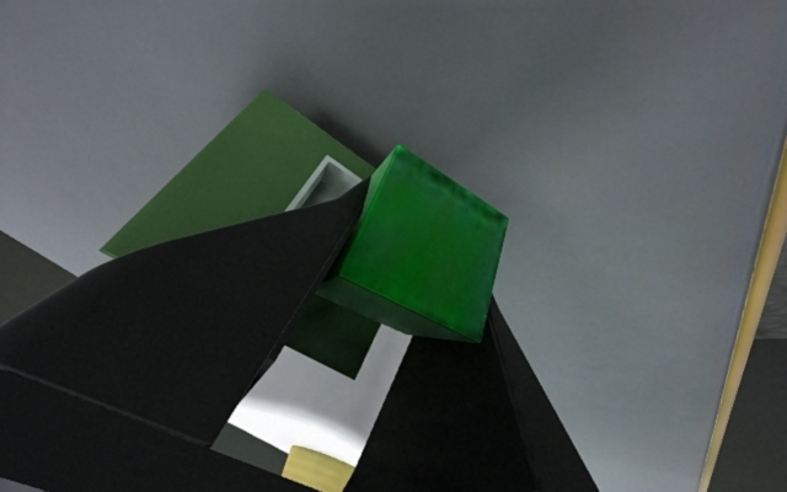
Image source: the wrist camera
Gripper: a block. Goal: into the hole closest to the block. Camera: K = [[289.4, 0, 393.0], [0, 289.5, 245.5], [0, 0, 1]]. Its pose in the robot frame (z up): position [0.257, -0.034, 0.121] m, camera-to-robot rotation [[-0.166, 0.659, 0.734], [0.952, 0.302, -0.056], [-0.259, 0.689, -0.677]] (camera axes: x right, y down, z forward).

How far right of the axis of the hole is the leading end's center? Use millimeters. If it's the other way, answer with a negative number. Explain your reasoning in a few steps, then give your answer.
Leading end at (379, 265), hole at (348, 227)
Gap along the axis ≈ 4.2 mm
Pushed straight in, it lands at (375, 267)
Its miss has a component of 27.4 px right
Scale that way ≈ 2.52 px/mm
Offset = 27.4 / 2.52 = 10.9 mm
Answer: 10.9

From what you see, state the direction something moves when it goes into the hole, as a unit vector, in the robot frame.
[0.87, -0.37, -0.32]

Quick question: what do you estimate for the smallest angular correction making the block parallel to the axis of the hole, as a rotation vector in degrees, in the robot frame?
[0, -1, 1]

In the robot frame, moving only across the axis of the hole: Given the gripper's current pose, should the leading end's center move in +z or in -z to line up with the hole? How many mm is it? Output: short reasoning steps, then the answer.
Move right ≈ -10.9 mm, along [0.22, 0.87, -0.43]
Move down in the image ≈ -14.6 mm, along [0.44, 0.31, 0.84]
z: -10.9 × -0.43 + -14.6 × 0.84 = -7.6 mm
Answer: 7.6 mm -z

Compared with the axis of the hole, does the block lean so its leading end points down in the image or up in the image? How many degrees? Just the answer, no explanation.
1 degree up

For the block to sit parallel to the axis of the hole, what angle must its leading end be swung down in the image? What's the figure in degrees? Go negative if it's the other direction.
1

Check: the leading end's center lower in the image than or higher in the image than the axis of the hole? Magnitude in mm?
14.6 mm lower

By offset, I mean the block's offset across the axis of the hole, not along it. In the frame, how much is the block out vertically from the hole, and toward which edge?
14.6 mm, toward the bottom edge

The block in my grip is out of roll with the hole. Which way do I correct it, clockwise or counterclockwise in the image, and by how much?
Clockwise, by 6°.

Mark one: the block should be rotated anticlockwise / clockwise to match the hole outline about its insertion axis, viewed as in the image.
clockwise

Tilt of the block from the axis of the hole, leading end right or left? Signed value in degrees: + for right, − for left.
-1

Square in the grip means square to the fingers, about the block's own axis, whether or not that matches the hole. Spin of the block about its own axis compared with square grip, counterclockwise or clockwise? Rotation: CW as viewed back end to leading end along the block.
counterclockwise

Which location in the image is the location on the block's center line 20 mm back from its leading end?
(404, 255)

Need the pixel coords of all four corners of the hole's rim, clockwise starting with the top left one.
(329, 161), (410, 218), (370, 298), (271, 239)

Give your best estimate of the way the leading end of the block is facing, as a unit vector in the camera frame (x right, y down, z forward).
[-0.43, 0.21, 0.88]

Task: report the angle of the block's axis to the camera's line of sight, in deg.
24

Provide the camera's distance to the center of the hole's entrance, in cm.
11.1 cm

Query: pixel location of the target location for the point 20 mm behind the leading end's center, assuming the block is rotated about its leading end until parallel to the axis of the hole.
(403, 254)

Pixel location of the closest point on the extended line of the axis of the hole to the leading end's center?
(352, 224)

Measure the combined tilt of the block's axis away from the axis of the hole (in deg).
1
